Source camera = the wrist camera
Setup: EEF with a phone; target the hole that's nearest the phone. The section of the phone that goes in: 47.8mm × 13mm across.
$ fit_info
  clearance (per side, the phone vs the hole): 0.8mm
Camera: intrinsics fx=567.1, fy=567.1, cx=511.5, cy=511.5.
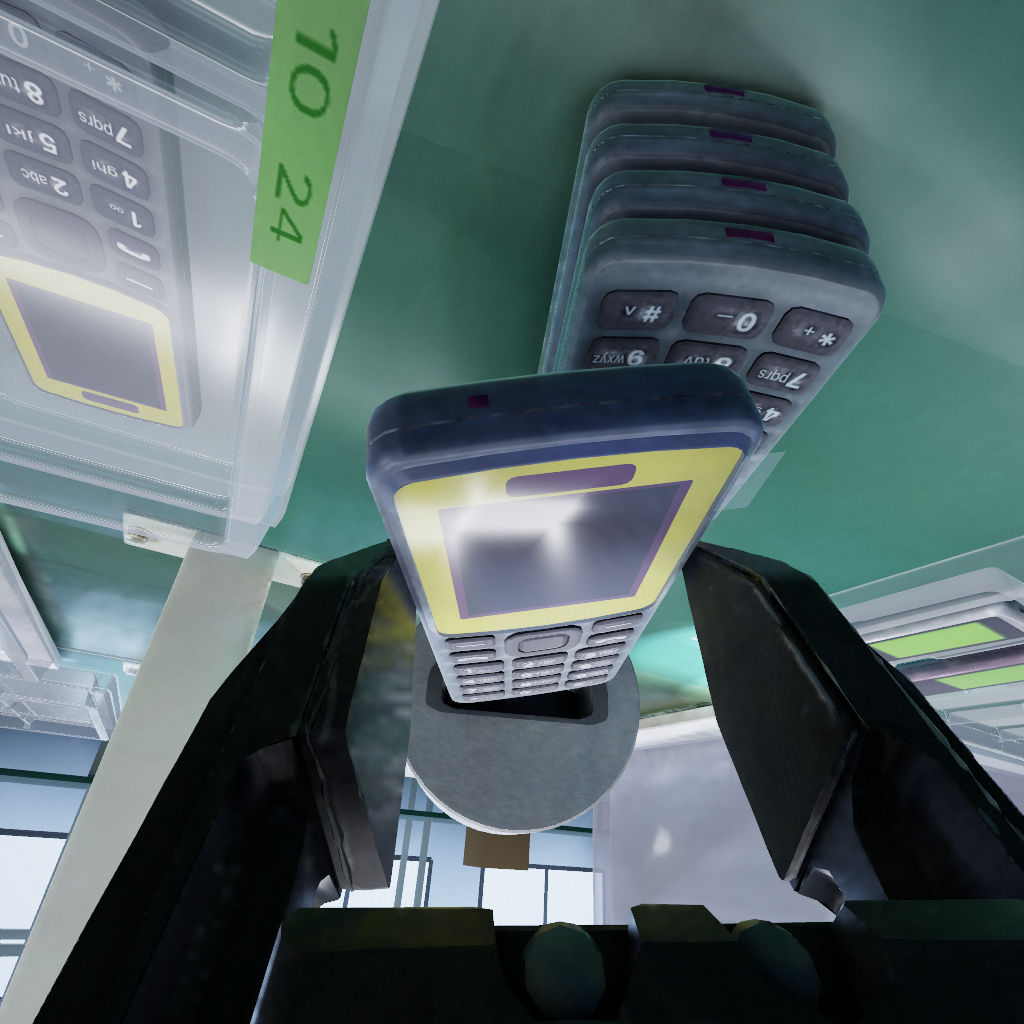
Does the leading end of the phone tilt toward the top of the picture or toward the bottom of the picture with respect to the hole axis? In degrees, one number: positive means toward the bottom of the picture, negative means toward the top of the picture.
0.4

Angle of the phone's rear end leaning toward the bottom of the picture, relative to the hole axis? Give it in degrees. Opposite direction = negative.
-0.4

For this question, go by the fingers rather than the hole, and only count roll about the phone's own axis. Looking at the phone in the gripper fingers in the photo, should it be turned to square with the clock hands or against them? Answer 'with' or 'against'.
with

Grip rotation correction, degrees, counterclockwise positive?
-7.5°

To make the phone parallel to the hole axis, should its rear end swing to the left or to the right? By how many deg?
4.8° right

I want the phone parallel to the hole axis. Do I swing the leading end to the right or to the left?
left

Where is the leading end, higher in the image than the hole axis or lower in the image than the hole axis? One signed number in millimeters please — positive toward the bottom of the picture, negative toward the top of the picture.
0

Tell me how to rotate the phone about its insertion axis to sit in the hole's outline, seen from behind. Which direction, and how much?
Clockwise, 11.8 degrees

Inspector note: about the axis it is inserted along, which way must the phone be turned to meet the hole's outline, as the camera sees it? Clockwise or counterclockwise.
clockwise

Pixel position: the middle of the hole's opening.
(518, 690)

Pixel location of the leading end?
(530, 678)

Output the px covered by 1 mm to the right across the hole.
3.0

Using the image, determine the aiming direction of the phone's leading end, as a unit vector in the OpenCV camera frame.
[-0.01, 0.51, 0.86]

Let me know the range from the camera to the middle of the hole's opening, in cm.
19.4 cm

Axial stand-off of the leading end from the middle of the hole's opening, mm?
Hard to tell from nearly end-on: probably 1 to 21 mm. A look from the side would settle it.

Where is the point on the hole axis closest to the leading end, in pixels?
(524, 677)

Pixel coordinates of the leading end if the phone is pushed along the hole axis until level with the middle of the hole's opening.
(524, 691)

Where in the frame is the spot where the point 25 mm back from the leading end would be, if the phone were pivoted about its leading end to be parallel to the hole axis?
(541, 654)
